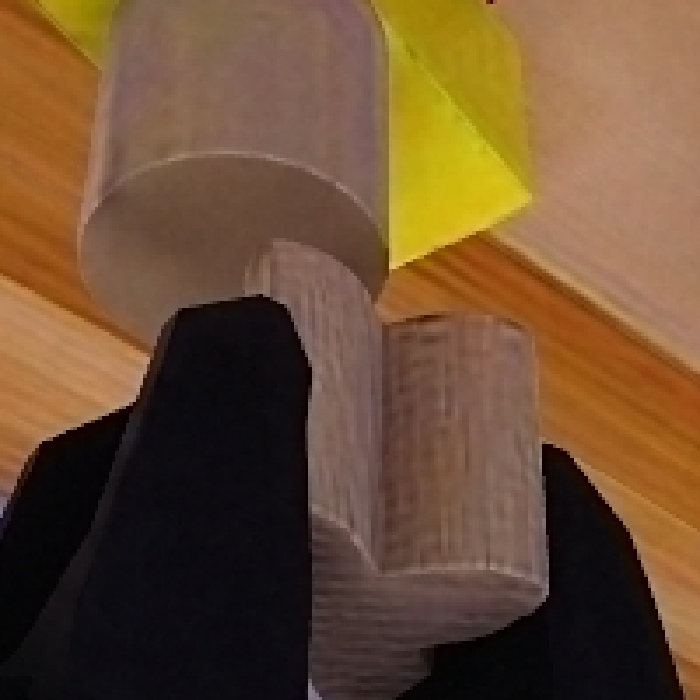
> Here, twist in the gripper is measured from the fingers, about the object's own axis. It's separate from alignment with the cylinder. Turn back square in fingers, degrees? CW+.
+11.2°
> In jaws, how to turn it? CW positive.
+11.2°
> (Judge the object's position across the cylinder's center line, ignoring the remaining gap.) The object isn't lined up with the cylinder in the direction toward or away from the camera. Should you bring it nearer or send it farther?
Farther
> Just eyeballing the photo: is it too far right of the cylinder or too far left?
It's too far right.
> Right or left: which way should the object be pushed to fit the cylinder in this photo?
It should be pushed to the left.
